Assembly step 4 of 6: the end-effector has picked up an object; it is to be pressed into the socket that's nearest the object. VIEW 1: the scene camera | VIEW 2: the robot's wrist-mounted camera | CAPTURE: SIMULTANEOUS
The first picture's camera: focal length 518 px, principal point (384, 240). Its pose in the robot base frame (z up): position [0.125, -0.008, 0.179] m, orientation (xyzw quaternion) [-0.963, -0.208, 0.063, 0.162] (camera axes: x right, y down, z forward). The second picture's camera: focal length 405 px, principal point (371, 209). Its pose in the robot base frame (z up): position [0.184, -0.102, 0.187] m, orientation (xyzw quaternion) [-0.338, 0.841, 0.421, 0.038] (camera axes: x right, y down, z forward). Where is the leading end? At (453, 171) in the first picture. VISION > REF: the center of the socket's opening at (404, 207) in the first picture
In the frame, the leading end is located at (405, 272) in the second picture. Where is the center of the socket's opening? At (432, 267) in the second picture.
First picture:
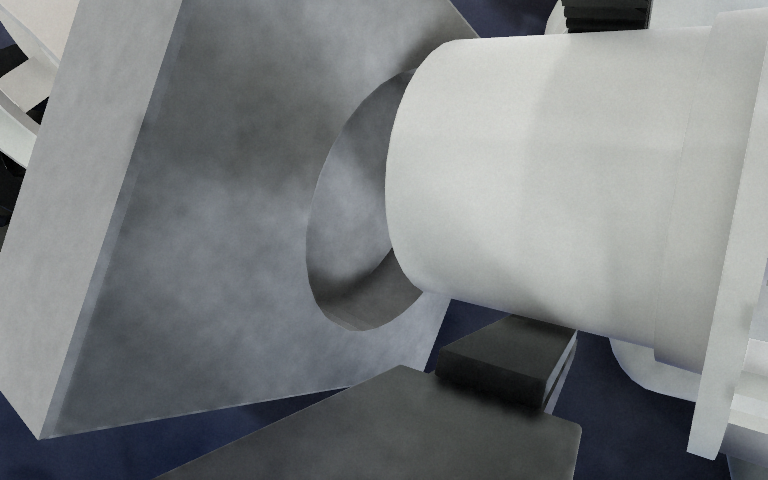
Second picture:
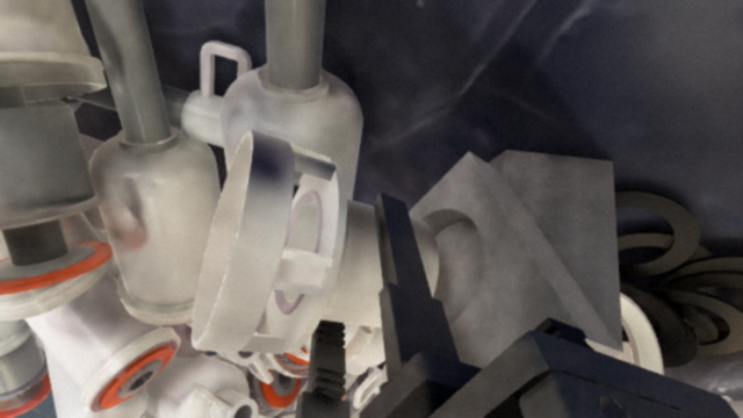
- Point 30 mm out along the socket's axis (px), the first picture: (534, 255)
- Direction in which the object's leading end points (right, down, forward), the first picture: [-0.82, -0.16, 0.54]
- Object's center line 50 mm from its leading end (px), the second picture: (304, 251)
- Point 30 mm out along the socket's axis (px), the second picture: (382, 247)
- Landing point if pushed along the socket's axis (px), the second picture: (415, 276)
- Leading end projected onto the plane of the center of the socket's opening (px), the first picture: (427, 164)
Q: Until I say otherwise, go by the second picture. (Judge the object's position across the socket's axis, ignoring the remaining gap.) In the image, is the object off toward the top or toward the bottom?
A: Bottom
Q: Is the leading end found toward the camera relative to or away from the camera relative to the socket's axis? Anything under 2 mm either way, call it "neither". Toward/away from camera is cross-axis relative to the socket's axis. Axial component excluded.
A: Away
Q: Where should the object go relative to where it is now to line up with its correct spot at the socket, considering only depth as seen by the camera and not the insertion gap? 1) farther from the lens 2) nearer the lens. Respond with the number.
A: 2
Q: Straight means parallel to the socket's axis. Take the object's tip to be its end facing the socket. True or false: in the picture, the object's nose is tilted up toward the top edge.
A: True
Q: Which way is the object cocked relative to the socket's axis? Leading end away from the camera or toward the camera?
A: Toward
